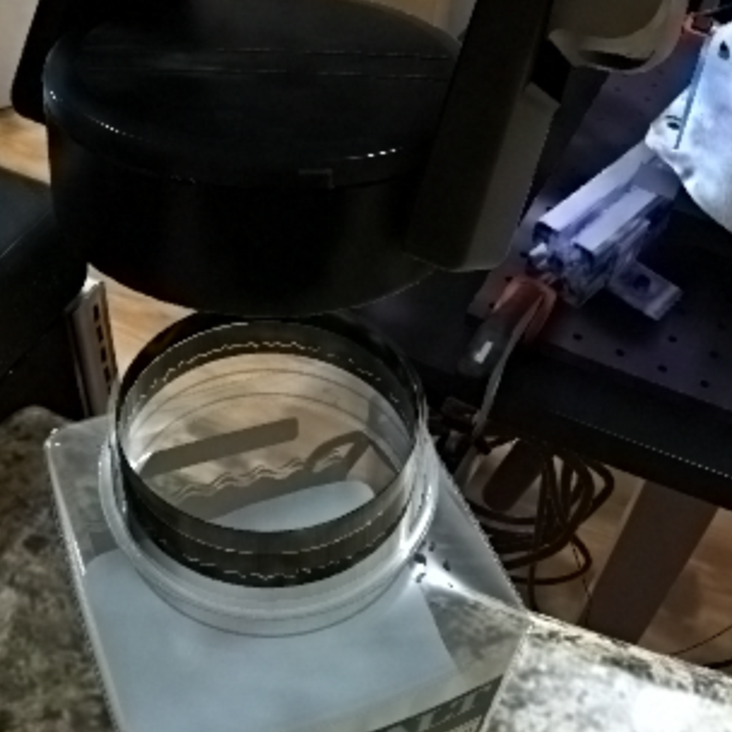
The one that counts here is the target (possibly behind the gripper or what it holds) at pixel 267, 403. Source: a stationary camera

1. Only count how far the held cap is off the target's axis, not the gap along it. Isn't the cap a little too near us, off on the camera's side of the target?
No
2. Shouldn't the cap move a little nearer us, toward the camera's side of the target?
Yes
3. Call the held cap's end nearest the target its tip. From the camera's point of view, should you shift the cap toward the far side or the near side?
The near side
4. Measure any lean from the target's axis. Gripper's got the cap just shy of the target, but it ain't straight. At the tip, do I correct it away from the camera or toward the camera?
Away
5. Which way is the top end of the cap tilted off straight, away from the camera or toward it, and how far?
Away from the camera, 6 degrees
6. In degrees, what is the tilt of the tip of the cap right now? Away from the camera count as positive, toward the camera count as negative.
-6°
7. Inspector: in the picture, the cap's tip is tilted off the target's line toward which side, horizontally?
Left
